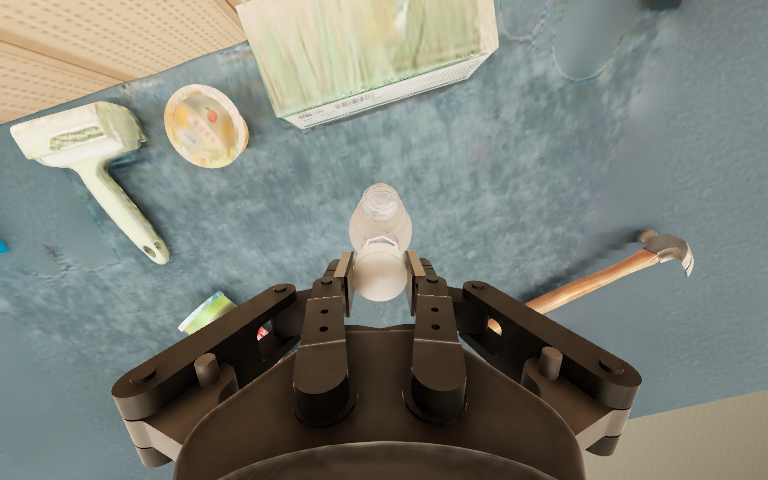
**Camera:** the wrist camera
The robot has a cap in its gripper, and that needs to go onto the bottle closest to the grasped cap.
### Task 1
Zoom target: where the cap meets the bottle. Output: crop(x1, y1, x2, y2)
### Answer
crop(320, 210, 420, 310)
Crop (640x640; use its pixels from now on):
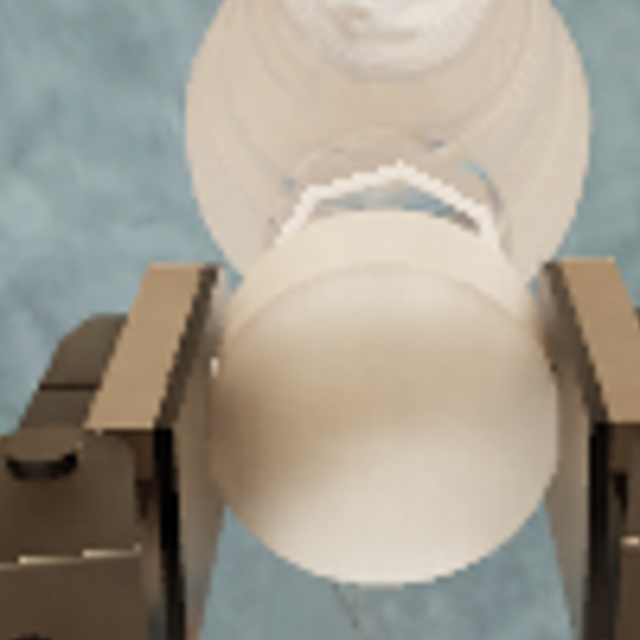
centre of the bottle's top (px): (387, 286)
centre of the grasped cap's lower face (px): (383, 363)
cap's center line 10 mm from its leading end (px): (383, 413)
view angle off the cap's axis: 25°
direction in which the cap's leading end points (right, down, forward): [-0.01, -0.33, 0.94]
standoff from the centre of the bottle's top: 10.9 mm
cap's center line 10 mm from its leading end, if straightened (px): (382, 407)
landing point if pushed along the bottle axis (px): (383, 322)

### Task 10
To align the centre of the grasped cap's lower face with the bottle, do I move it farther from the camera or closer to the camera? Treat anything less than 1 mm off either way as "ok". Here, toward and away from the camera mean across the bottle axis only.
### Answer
closer

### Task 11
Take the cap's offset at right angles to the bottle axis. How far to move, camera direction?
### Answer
3.7 mm toward the camera.

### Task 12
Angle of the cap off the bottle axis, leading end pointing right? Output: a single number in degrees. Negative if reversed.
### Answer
0

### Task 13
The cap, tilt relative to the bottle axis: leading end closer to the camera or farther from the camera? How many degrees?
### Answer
closer, 3°
